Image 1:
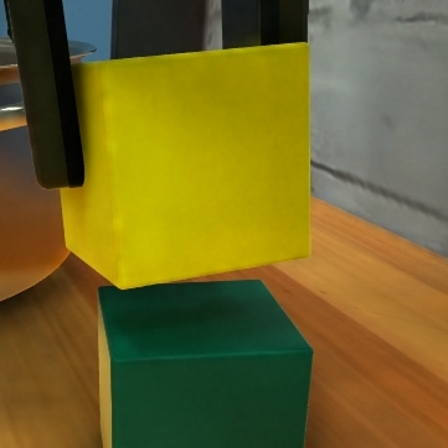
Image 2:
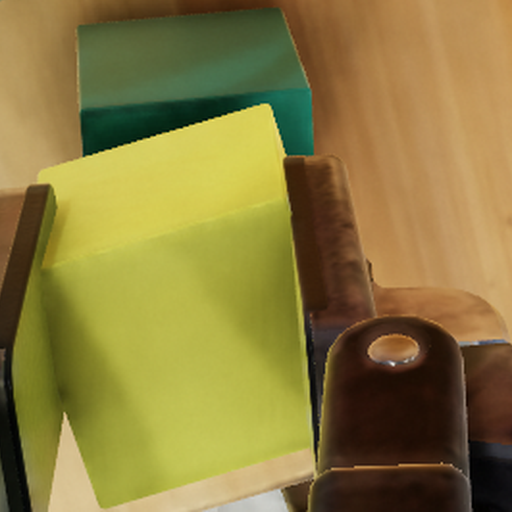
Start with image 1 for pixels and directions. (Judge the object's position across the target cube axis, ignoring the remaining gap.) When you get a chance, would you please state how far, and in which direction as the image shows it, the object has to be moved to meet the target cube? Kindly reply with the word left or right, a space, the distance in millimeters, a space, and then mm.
right 2.7 mm

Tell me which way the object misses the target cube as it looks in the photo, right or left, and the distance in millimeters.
Left, 2.7 millimeters

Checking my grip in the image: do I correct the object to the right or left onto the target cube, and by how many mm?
Right, 2.7 mm

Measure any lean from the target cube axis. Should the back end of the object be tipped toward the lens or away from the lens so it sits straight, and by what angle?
Toward the lens, 5°

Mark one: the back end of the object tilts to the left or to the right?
left
